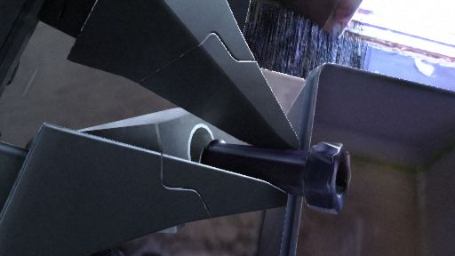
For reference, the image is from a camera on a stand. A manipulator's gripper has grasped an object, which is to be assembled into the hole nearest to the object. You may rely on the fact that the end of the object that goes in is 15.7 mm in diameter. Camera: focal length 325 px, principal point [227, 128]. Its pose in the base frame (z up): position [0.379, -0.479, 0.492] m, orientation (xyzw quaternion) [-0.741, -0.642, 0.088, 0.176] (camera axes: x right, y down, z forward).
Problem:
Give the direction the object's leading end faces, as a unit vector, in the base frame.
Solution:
[-0.39, -0.69, -0.61]
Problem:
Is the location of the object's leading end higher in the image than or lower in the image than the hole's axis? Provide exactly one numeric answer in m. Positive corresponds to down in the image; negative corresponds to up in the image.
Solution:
0.0033
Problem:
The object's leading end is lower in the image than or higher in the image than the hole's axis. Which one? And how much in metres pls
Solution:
lower, 0.0033 m
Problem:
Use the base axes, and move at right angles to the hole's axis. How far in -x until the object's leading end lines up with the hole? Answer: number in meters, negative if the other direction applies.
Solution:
0.0027
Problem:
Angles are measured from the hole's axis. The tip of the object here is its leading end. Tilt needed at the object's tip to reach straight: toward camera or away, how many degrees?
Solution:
Toward, 12°
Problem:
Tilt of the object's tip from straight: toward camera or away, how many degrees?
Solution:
Away, 12°
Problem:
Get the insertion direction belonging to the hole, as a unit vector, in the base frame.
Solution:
[-0.22, -0.84, -0.50]
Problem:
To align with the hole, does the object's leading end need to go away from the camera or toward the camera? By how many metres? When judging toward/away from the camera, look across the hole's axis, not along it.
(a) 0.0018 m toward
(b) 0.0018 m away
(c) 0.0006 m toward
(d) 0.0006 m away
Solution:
a
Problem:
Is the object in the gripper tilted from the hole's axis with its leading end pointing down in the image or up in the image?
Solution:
up
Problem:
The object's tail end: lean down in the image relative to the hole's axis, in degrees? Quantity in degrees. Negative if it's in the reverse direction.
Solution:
8
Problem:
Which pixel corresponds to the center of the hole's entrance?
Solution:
[203, 152]
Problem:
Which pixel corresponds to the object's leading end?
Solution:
[213, 160]
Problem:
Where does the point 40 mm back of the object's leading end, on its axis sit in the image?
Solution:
[320, 176]
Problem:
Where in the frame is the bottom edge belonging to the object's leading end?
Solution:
[211, 182]
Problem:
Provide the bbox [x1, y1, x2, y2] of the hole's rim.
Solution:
[190, 127, 214, 177]
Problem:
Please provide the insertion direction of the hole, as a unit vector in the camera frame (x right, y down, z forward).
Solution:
[-0.90, 0.08, 0.42]
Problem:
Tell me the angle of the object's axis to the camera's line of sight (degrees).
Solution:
51°
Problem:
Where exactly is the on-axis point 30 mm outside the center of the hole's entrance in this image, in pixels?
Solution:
[284, 147]
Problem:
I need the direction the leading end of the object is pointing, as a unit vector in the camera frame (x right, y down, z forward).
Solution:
[-0.80, -0.05, 0.60]
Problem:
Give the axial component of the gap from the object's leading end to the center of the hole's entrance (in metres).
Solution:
0.0029 m
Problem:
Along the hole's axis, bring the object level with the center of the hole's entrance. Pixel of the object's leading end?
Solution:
[206, 161]
